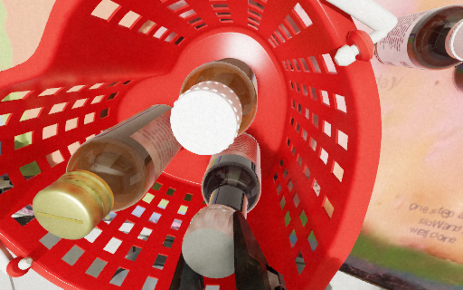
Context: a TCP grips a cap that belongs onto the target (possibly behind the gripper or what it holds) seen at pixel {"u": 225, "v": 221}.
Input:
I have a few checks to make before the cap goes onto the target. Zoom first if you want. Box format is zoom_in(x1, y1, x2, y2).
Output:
zoom_in(160, 150, 270, 260)
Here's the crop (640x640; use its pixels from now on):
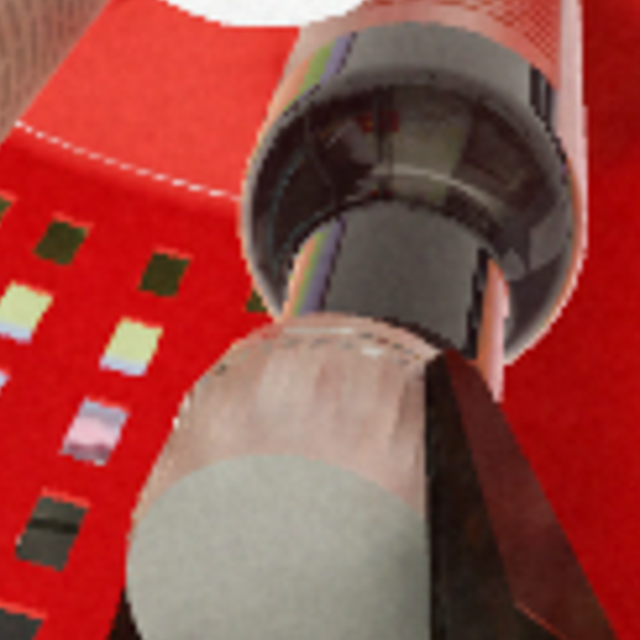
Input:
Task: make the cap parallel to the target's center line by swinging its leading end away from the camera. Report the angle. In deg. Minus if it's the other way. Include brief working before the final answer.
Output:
Leading end at [345, 450]
20 mm back along its center line: [298, 598]
If it were straight, that would be at [312, 614]
The difference has a component of 12.1 px closer to the camera
At about 8.57 px/mm, that's 12.1 / 8.57 = 1.4 mm
Its tail end leans asin(1.4 / 20) = 4° that way, so its leading end points farther from the camera
So: -4
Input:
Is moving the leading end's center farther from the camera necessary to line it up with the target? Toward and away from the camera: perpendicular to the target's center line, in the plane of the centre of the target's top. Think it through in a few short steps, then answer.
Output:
Leading end at [345, 450], target at [377, 417]
Gap along the axis ≈ 2.6 mm
Pushed straight on, it lands at [349, 432]
Its miss has a component of 20.0 px farther from the camera
Scale that way ≈ 7.83 px/mm
Offset = 20.0 / 7.83 = 2.6 mm
So: no
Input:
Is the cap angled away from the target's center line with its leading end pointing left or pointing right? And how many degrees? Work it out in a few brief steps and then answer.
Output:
Leading end at [345, 450]
20 mm back along its center line: [298, 598]
If it were straight, that would be at [312, 614]
The difference has a component of 16.5 px left
At about 11.57 px/mm, that's 16.5 / 11.57 = 1.4 mm
Its tail end leans asin(1.4 / 20) = 4° that way, so its leading end points right
So: 4° right
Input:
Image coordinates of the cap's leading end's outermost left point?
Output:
[194, 412]
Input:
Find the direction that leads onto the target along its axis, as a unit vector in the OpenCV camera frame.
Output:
[0.10, -0.38, 0.92]
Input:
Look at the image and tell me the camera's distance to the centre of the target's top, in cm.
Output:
14.4 cm
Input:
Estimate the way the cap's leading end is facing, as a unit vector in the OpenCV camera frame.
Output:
[0.16, -0.30, 0.94]
